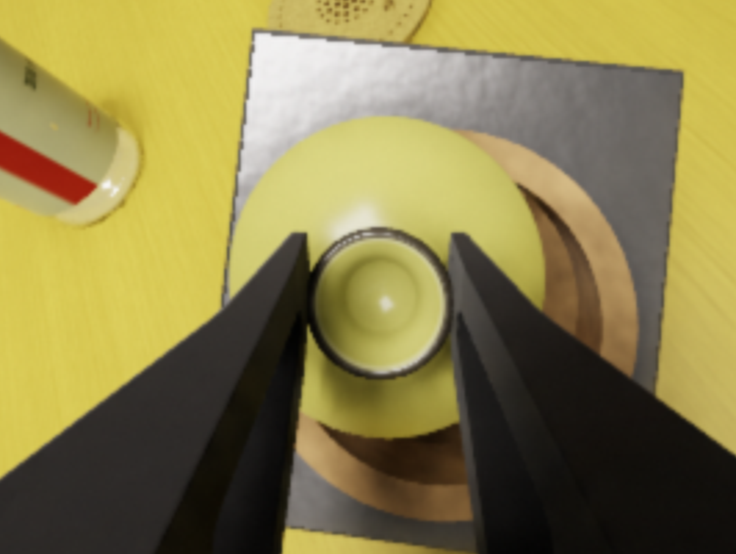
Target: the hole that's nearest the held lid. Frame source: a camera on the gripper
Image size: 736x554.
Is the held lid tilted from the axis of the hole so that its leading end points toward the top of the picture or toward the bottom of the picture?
Down
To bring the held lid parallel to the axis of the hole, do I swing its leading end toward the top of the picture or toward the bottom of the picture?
Up
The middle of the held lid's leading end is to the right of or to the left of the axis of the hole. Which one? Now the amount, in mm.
13.6 mm left
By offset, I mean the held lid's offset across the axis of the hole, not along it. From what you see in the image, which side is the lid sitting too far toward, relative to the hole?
The left
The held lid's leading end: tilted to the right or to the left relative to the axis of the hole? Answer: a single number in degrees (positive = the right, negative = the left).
1
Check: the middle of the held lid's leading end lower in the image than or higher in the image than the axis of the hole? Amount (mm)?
12.2 mm higher
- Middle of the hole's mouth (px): (441, 322)
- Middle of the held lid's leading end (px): (385, 272)
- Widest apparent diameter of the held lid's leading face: 319 px
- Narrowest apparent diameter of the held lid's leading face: 311 px
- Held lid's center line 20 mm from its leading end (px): (381, 289)
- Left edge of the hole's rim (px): (282, 320)
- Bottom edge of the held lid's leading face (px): (384, 435)
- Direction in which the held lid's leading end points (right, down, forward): [0.05, 0.07, 1.00]
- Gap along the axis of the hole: 1.4 mm
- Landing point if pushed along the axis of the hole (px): (385, 271)
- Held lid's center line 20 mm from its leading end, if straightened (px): (382, 292)
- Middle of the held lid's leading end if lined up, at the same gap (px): (441, 324)
